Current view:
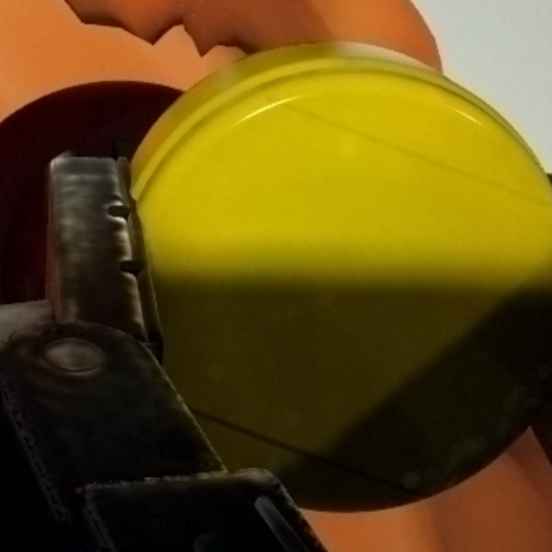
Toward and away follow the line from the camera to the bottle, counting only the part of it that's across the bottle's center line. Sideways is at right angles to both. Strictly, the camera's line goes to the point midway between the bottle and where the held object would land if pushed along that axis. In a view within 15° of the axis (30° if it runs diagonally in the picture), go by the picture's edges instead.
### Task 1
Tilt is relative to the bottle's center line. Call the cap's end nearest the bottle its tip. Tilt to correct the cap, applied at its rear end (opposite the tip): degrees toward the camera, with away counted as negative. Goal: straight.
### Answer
-23°

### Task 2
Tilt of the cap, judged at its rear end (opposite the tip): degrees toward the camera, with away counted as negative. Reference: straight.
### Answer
23°

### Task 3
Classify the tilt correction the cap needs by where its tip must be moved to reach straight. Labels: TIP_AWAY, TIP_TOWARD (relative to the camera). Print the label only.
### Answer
TIP_TOWARD

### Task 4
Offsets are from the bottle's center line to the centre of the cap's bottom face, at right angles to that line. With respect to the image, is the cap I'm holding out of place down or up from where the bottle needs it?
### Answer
down

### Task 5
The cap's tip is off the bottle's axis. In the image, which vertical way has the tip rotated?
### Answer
Up

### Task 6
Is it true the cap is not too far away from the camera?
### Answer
No

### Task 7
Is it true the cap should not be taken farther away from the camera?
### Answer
Yes

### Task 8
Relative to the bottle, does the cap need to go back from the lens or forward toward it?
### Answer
Forward toward the lens, 3.2 mm.
